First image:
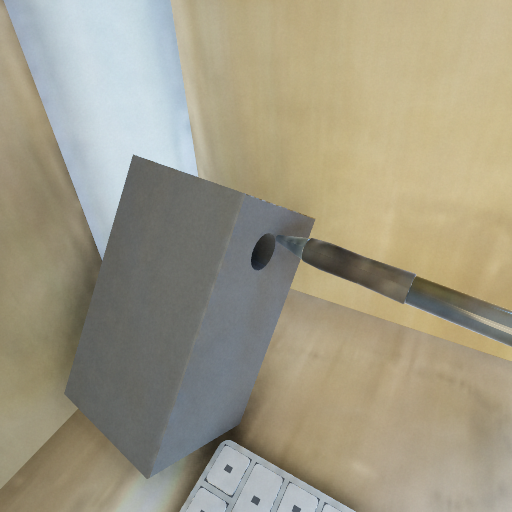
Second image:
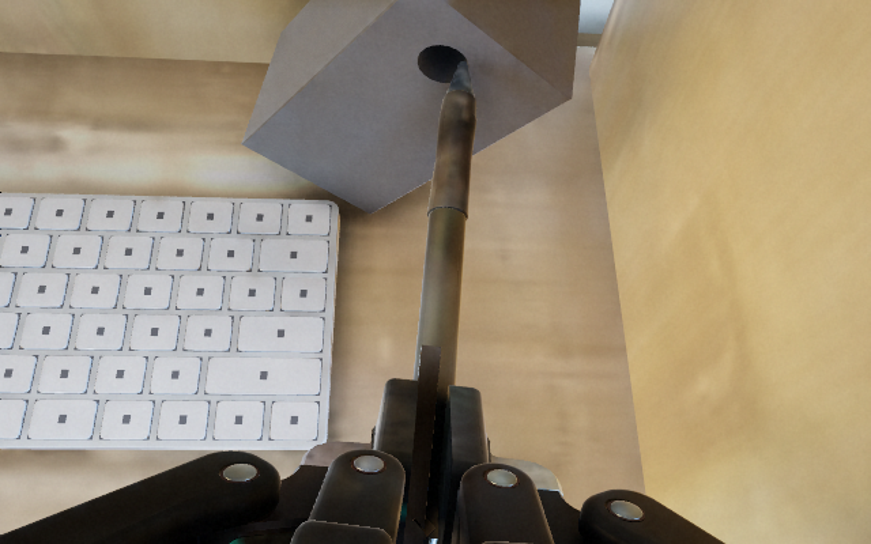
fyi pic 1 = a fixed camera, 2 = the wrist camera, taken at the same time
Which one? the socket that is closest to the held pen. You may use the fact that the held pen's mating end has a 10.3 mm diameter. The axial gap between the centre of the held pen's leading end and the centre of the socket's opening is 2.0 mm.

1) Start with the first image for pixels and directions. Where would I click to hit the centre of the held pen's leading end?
x=276, y=237

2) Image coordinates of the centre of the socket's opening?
x=263, y=251

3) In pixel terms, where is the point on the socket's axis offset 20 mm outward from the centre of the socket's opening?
x=309, y=271

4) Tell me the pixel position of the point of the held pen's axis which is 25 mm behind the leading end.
x=338, y=261

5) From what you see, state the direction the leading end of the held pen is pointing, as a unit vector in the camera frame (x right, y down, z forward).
[-0.83, -0.35, 0.43]

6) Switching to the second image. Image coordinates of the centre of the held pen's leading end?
x=463, y=63

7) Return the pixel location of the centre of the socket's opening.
x=443, y=64

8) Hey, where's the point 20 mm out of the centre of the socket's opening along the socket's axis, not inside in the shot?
x=431, y=118

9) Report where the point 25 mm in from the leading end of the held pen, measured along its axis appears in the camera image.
x=456, y=136

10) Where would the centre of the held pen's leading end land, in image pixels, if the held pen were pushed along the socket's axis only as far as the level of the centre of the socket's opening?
x=464, y=58

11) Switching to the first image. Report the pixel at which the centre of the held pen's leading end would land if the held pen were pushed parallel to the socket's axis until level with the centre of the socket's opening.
x=272, y=236

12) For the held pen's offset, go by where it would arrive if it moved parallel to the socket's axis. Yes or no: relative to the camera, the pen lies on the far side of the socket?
Yes

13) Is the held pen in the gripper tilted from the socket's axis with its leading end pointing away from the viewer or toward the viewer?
Toward

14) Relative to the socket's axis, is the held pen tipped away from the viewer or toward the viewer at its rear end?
Away

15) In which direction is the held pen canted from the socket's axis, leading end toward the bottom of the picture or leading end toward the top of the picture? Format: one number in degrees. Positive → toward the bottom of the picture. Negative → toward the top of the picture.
1

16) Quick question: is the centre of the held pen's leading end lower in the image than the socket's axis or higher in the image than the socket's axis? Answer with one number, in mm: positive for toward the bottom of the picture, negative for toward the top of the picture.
-6.9

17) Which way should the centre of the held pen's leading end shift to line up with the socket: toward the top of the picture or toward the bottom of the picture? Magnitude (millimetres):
6.9 mm down

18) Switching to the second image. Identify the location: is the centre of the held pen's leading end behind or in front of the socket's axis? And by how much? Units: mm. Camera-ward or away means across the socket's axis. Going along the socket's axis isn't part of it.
4.3 mm in front
